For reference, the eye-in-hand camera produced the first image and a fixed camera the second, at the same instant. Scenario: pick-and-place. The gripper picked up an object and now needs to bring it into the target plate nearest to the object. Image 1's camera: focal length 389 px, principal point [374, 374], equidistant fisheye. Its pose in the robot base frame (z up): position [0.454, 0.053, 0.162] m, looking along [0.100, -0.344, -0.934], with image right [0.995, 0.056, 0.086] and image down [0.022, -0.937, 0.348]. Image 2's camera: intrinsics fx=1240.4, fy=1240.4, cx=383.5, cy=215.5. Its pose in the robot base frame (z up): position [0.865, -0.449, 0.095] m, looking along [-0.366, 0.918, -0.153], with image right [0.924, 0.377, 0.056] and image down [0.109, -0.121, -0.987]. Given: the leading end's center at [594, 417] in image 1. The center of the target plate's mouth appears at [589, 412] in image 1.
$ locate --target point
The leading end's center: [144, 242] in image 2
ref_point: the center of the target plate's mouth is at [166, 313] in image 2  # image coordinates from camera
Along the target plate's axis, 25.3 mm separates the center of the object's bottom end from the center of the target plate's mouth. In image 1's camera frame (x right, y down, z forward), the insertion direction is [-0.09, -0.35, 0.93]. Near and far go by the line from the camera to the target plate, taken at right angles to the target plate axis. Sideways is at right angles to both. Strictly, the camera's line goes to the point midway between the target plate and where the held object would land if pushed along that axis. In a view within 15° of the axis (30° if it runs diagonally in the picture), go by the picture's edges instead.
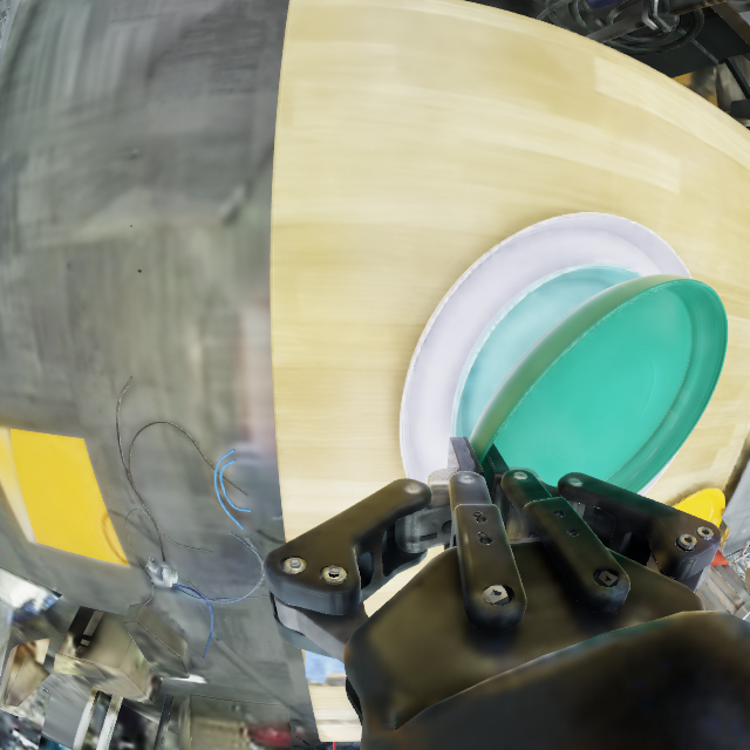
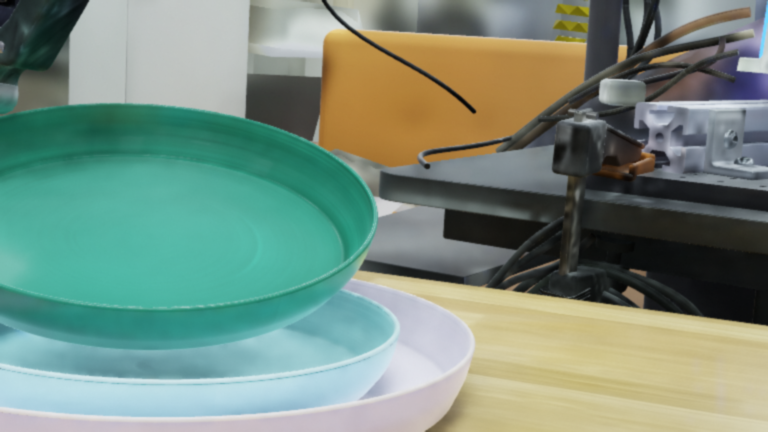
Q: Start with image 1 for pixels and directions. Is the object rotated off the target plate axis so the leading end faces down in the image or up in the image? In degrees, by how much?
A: Up, 7°

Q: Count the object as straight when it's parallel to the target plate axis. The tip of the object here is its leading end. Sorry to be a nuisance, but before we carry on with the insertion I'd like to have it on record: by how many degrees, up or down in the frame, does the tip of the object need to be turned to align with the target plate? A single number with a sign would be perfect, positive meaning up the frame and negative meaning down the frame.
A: -7°

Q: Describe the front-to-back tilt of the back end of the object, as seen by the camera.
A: Leaning away from the camera

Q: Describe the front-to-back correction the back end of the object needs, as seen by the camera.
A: Leaning toward the camera

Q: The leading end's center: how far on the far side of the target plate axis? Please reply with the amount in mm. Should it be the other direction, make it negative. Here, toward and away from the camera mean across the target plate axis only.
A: -18.9
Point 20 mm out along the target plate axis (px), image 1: [607, 426]
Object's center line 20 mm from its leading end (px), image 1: [616, 441]
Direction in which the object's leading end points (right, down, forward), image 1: [-0.24, -0.56, 0.79]
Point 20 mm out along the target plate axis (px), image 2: [167, 263]
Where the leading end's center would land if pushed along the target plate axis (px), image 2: [142, 303]
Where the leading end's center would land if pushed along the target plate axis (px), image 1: [572, 399]
